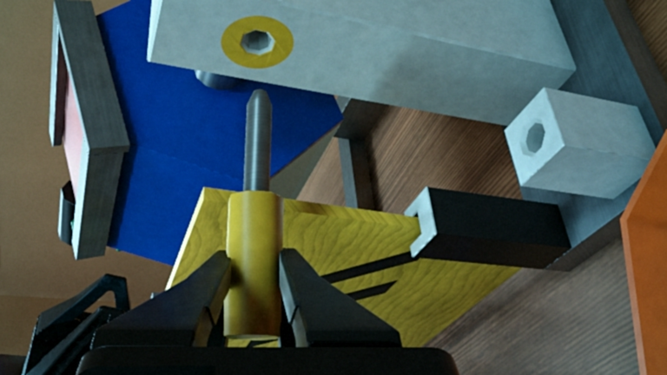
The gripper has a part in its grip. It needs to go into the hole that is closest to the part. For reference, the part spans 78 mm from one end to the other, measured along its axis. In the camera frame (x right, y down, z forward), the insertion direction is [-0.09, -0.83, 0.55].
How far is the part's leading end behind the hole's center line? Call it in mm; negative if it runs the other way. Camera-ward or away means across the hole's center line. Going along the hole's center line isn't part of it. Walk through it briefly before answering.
Leading end at [260, 91], hole at [257, 43]
Gap along the axis ≈ 29.9 mm
Pushed straight in, it lands at [257, 26]
Its miss has a component of 16.6 px toward the viewer
Scale that way ≈ 2.11 px/mm
Offset = 16.6 / 2.11 = 7.9 mm
Answer: -7.9

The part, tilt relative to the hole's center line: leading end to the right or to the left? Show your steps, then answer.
Leading end at [260, 91]
50 mm back along its center line: [254, 242]
If it were straight, that would be at [266, 225]
The difference has a component of 12.4 px to the left
At about 3.46 px/mm, that's 12.4 / 3.46 = 3.6 mm
Its tail end leans asin(3.6 / 50) = 4° that way, so its leading end points to the right
Answer: Right

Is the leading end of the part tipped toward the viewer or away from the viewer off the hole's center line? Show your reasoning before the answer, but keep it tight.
If it were straight, the part would be seen about 48° from end-on
It's seen about 64° from end-on
Its tail end leans 64 - 48 = 16° away from the viewer, so its leading end points toward the viewer
Answer: Toward

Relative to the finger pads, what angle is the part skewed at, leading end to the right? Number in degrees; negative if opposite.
0
